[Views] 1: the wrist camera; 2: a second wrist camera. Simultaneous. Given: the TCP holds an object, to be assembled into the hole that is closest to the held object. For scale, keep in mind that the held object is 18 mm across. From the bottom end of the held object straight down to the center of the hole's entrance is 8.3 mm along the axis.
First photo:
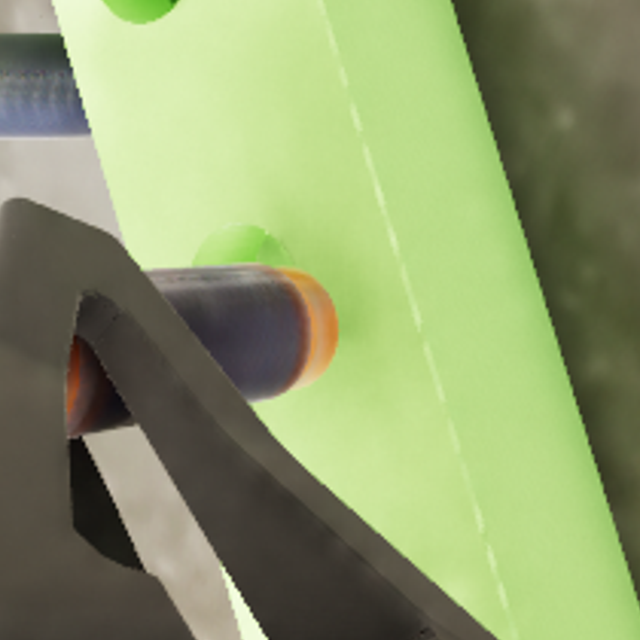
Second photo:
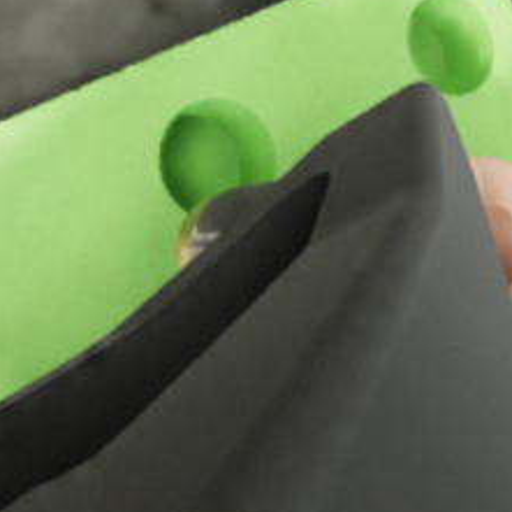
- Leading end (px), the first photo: [288, 328]
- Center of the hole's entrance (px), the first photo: [242, 291]
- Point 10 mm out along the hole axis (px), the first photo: [199, 299]
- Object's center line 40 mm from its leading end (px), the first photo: [90, 352]
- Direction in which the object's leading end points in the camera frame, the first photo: [0.61, -0.09, 0.79]
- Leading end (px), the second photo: [227, 249]
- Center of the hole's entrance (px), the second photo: [218, 160]
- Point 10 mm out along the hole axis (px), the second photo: [241, 153]
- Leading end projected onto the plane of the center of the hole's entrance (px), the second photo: [209, 250]
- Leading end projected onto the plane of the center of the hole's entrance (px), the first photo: [322, 320]
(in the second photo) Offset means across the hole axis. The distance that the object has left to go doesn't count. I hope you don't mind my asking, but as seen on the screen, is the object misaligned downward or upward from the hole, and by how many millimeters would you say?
Downward, 14 mm
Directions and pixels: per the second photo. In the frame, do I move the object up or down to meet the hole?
up
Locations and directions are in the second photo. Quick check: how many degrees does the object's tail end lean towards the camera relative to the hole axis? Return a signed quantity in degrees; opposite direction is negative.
-3.4
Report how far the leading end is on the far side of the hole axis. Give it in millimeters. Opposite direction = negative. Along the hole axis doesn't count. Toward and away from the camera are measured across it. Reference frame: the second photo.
-4
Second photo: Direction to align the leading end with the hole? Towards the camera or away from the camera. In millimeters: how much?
Away, 4 mm
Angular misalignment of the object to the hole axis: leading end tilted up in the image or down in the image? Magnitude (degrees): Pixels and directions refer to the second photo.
Up, 1.3°
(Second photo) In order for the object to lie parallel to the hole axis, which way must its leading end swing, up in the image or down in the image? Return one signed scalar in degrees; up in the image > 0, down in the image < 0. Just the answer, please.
-1.3
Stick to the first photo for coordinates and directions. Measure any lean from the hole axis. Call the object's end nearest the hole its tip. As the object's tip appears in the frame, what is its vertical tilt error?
Tip tilted down
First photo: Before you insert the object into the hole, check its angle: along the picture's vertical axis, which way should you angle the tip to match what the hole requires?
Up
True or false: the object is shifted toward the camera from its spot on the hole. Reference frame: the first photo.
True
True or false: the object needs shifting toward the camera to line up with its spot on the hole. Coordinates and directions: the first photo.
False
